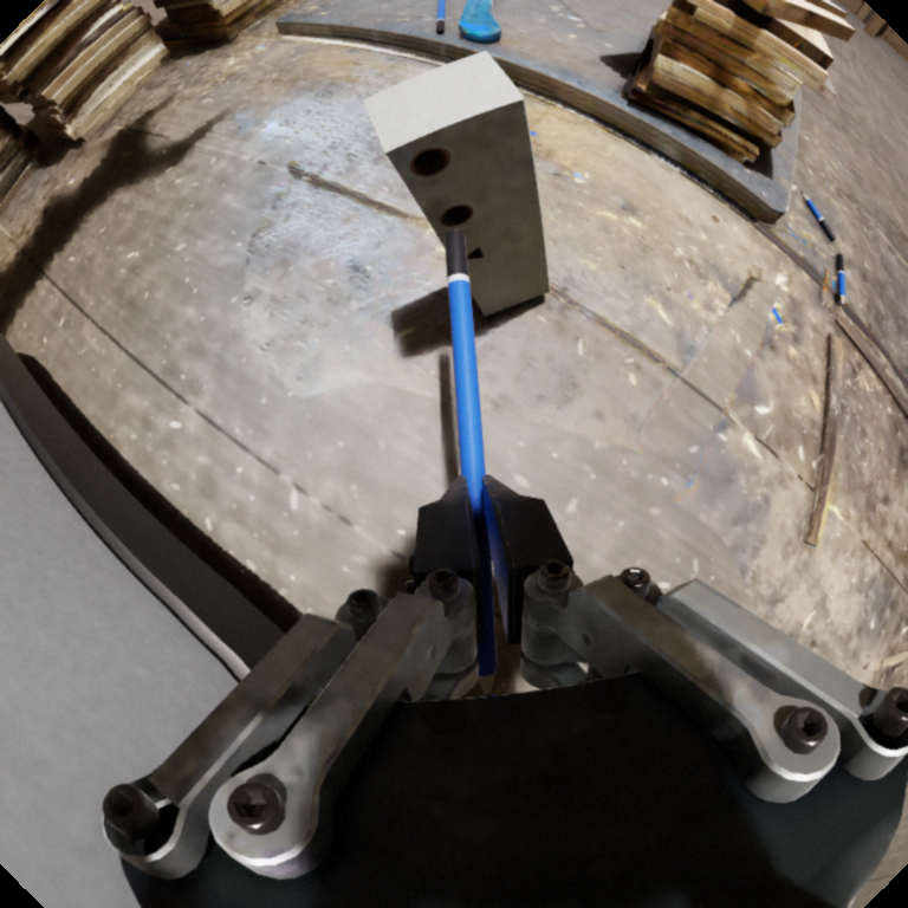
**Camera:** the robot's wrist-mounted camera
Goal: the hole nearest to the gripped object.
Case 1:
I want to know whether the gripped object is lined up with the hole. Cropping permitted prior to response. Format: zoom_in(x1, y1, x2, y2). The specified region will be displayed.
zoom_in(400, 190, 520, 310)
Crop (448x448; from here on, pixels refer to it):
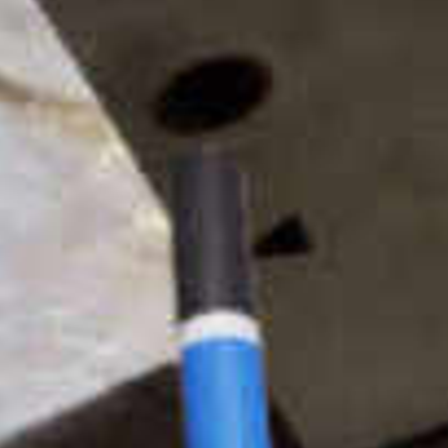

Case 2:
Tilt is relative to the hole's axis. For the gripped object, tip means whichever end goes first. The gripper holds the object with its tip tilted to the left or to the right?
The tip is tilted to the right.

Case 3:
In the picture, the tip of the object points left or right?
right

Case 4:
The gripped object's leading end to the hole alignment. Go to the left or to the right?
right

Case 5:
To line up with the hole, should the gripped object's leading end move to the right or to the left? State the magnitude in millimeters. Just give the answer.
3.3 mm right

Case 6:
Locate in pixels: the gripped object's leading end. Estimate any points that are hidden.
[203, 158]

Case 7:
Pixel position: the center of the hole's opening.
[213, 96]

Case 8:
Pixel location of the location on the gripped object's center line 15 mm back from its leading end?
[214, 286]

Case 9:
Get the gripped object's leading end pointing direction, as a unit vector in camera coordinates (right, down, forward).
[-0.07, -0.99, 0.09]

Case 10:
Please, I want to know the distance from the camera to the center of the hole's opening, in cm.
16.2 cm

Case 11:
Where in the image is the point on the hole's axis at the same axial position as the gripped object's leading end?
[231, 137]

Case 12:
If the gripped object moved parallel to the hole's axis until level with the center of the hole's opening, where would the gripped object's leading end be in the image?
[185, 116]

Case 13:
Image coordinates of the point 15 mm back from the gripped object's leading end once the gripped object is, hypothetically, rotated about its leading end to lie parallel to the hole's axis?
[254, 279]

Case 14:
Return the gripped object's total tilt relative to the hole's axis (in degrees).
15
